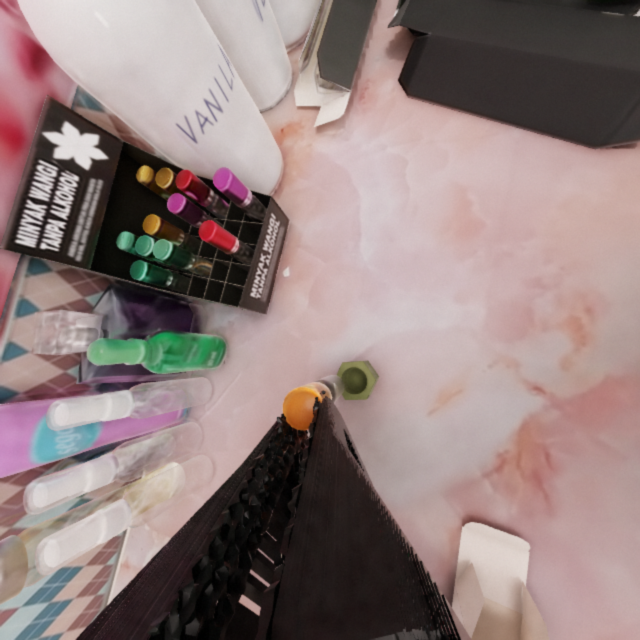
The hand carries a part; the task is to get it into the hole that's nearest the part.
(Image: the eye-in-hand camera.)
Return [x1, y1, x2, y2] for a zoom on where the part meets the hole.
[280, 340, 380, 440]
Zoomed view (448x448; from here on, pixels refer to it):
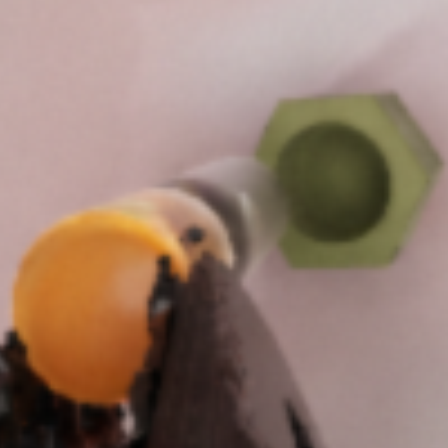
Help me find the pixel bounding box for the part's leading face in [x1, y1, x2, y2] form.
[192, 156, 289, 257]
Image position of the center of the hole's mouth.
(331, 182)
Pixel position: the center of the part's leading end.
(240, 206)
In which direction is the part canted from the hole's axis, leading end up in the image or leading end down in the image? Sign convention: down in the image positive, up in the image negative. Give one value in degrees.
1
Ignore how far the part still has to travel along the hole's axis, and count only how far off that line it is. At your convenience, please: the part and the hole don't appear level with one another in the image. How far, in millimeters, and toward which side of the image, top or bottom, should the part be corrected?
Toward the top, 3.1 mm
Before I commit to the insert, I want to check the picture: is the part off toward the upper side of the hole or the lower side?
It's off toward the lower side in the picture.
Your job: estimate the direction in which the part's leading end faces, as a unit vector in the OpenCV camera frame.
[0.20, 0.16, 0.97]
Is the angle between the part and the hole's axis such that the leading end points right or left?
left
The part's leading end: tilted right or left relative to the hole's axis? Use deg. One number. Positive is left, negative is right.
7
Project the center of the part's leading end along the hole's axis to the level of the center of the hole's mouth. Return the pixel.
(259, 198)
